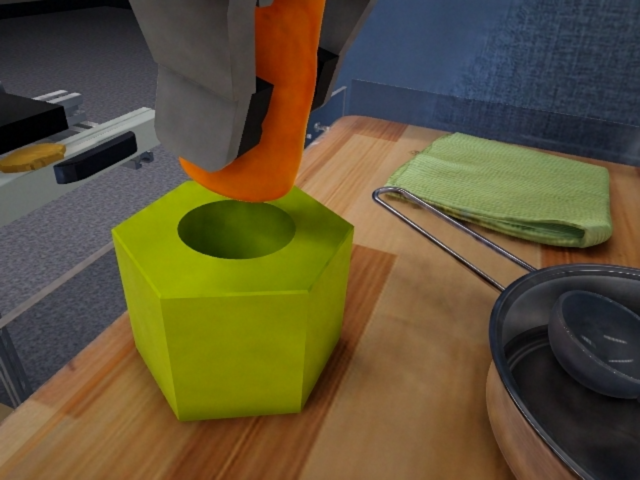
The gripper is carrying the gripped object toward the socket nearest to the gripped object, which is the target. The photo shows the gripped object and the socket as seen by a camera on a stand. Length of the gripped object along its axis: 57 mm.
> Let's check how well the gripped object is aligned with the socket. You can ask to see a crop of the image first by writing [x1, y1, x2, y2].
[60, 0, 420, 360]
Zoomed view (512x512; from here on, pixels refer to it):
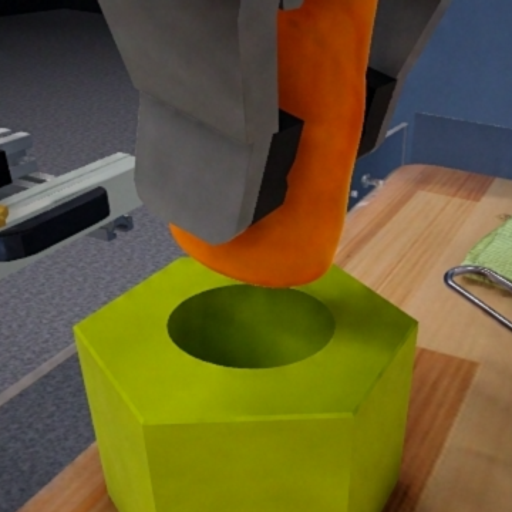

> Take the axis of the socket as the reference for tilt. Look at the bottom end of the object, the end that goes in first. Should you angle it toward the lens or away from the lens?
toward

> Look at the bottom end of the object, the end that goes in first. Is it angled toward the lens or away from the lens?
away

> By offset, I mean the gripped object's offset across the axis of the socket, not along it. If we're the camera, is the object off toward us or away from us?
away from us

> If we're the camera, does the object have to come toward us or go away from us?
toward us

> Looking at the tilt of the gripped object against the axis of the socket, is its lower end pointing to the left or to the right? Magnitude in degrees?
Left, 13°
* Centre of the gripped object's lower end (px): [252, 239]
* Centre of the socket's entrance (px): [252, 322]
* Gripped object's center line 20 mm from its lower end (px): [275, 145]
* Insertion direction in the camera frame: [-0.07, 0.83, 0.55]
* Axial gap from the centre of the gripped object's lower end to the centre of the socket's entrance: 14.1 mm
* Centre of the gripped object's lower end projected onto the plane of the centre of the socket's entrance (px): [255, 302]
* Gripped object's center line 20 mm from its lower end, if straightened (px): [249, 136]
